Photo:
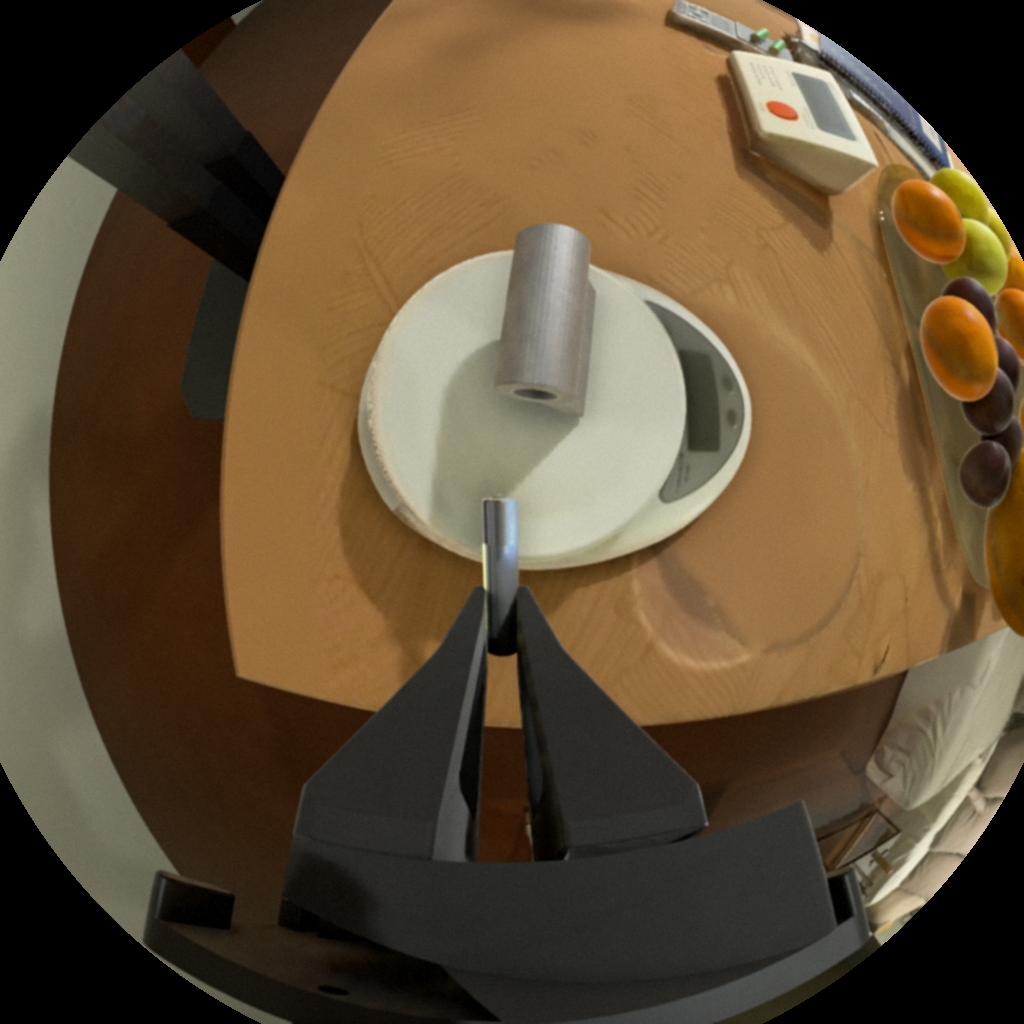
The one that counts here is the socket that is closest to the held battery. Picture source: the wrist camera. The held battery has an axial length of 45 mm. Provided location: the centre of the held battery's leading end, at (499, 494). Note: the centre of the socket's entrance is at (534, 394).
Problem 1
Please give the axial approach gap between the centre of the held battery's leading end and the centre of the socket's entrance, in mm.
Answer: 26.7
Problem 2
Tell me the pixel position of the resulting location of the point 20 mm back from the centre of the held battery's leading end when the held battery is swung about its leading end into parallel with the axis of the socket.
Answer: (490, 567)
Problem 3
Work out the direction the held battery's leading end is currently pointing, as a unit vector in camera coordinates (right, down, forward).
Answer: [-0.01, -0.99, -0.10]
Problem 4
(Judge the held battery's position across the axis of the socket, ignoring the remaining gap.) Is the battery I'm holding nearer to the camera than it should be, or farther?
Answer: It's farther than it should be.
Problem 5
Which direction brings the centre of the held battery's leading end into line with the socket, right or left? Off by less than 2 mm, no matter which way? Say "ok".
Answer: right
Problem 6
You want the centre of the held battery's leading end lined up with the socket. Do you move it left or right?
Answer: right
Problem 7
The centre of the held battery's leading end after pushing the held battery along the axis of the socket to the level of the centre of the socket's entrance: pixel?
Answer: (511, 396)
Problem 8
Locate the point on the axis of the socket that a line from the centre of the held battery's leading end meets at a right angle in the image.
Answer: (521, 499)
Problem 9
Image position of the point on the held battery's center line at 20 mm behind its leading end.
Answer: (500, 568)
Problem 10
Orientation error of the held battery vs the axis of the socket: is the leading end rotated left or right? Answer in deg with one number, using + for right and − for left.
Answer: -7.8
